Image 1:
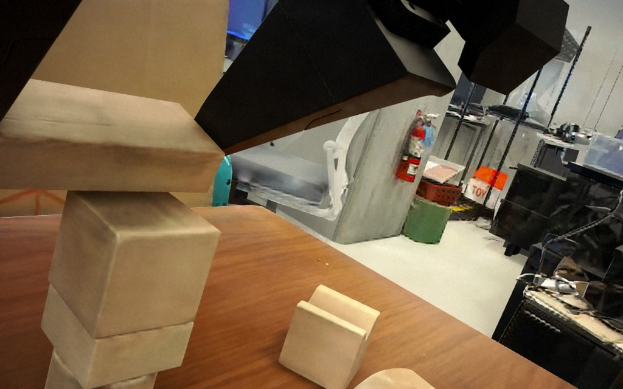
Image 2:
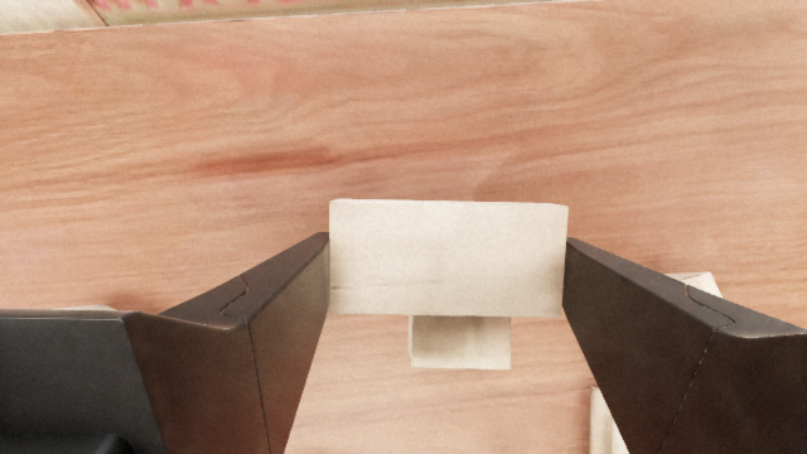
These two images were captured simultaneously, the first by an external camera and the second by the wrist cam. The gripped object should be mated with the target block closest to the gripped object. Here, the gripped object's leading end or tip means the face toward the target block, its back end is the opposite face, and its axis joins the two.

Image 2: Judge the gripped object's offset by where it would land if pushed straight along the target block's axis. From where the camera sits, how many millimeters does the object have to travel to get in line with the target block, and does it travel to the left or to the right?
6.3 mm, to the right

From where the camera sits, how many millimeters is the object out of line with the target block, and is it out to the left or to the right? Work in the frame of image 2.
6.3 mm, to the left

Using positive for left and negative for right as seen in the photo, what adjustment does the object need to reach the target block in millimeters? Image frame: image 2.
-6.3 mm

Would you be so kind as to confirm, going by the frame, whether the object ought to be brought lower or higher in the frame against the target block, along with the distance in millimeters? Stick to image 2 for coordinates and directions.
Lower, 19.7 mm

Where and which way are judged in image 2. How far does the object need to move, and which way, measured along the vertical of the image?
19.7 mm toward the bottom

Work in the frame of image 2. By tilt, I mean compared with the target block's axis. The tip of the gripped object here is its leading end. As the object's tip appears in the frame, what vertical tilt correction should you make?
Tip tilted down

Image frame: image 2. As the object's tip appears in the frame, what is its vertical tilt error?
Tip tilted up

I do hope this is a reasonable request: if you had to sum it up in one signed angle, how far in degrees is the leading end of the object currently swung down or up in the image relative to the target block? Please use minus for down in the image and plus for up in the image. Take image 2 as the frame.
+14°
